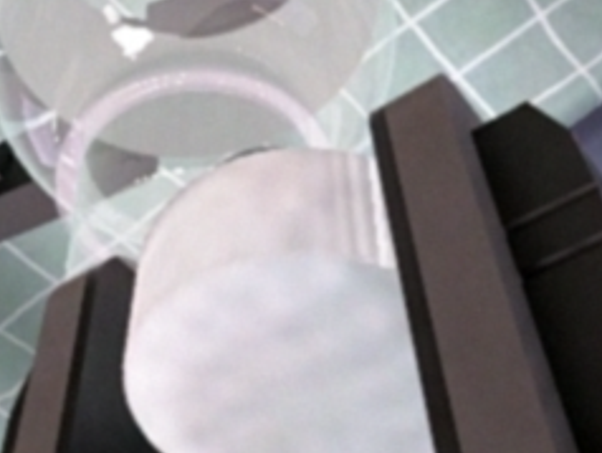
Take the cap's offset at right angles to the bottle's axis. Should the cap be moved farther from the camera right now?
Yes
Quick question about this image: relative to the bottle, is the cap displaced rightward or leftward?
It's displaced rightward.
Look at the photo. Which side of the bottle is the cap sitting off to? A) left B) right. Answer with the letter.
B
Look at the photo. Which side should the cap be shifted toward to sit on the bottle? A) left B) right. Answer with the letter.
A
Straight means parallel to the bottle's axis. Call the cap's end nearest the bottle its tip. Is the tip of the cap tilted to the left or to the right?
The tip is tilted to the right.
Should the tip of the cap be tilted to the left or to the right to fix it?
The tip should be tilted to the left.
